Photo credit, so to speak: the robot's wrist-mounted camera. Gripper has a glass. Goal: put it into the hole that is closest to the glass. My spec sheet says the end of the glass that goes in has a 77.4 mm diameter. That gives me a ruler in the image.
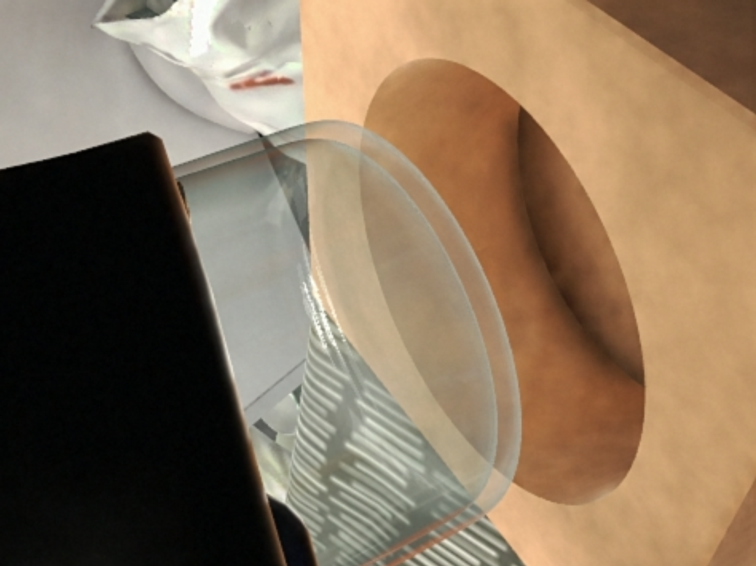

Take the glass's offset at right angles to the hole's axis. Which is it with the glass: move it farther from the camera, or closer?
Move it closer to the camera, 10.7 mm.
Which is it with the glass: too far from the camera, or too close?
Too far from the camera, 10.7 mm.
